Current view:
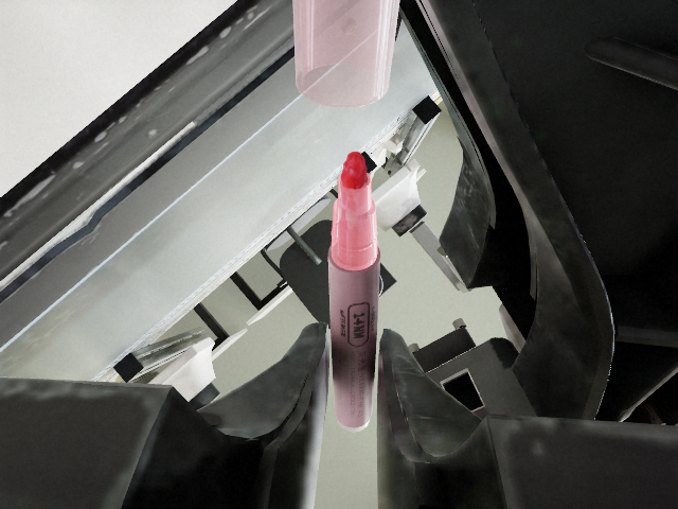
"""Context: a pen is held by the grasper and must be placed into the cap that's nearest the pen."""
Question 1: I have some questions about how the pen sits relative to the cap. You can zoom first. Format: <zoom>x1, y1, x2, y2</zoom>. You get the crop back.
<zoom>160, 0, 480, 320</zoom>
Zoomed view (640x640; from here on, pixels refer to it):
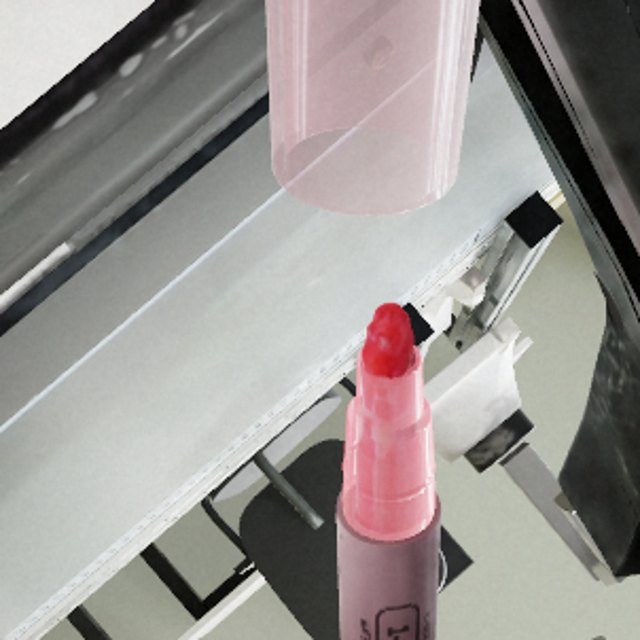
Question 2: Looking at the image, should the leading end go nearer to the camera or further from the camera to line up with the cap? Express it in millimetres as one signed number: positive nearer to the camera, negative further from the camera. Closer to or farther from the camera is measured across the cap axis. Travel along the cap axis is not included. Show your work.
Leading end at [391, 305], cap at [364, 166]
Gap along the axis ≈ 18.6 mm
Pushed straight in, it lands at [407, 99]
Its miss has a component of 69.2 px further from the camera
Scale that way ≈ 6.82 px/mm
Offset = 69.2 / 6.82 = 10.1 mm
So: 10.1
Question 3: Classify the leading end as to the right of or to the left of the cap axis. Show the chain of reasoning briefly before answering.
Leading end at [391, 305], cap at [364, 166]
Gap along the axis ≈ 18.6 mm
Pushed straight in, it lands at [407, 99]
Its miss has a component of 38.0 px to the right
Scale that way ≈ 14.03 px/mm
Offset = 38.0 / 14.03 = 2.7 mm
So: right
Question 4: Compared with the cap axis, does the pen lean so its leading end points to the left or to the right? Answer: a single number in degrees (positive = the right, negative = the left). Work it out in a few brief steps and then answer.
Leading end at [391, 305]
30 mm back along its center line: [389, 530]
If it were straight, that would be at [373, 531]
The difference has a component of 15.9 px to the right
At about 9.18 px/mm, that's 15.9 / 9.18 = 1.7 mm
Its tail end leans asin(1.7 / 30) = 3° that way, so its leading end points to the left
So: -3
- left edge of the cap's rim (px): [284, 161]
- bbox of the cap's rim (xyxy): [284, 128, 443, 209]
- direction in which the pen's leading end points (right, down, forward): [-0.02, -0.68, -0.74]
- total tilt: 3 degrees
